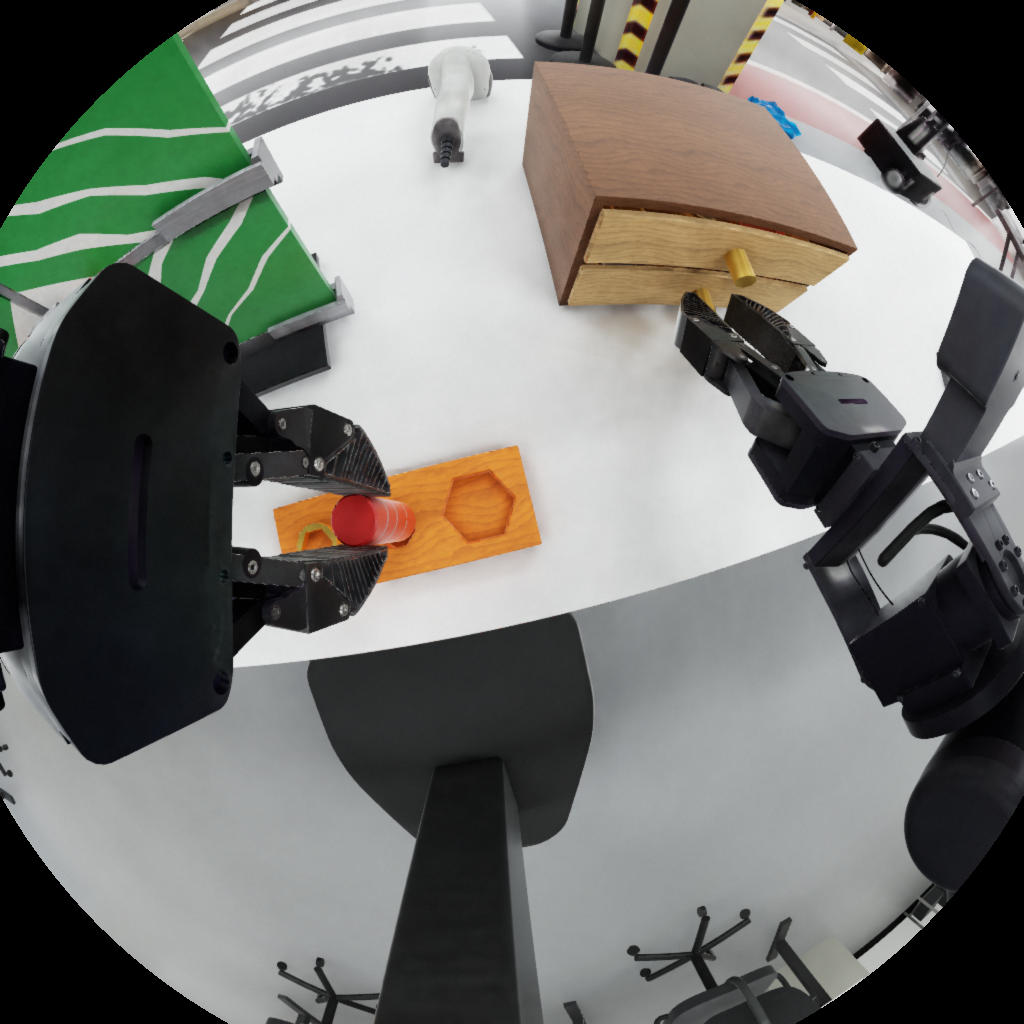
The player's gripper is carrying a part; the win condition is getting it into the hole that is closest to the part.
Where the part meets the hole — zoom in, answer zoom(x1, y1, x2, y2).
zoom(330, 470, 450, 590)
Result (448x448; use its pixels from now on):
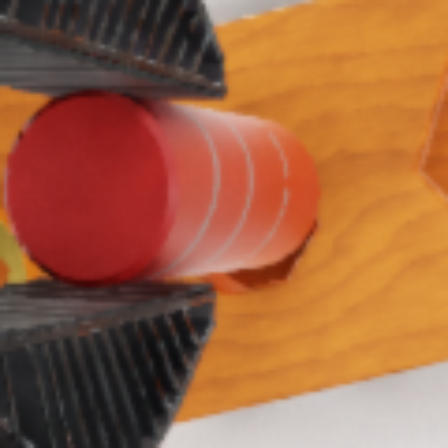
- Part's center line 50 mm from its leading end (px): [130, 189]
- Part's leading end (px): [250, 192]
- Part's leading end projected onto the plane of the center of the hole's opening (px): [271, 193]
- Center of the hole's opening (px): [239, 213]
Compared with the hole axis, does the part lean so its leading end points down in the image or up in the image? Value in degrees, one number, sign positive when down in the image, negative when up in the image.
0.0
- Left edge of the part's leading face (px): [181, 192]
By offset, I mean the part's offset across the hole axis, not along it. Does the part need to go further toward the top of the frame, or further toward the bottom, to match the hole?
Further toward the bottom
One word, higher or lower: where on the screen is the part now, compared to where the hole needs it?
higher
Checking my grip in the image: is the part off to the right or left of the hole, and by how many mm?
Right, 5.7 mm
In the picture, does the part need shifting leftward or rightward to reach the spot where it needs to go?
It needs shifting leftward.
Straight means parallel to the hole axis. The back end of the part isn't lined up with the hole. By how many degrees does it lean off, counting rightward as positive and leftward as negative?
-5.5°
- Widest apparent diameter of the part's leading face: 149 px
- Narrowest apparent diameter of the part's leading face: 139 px
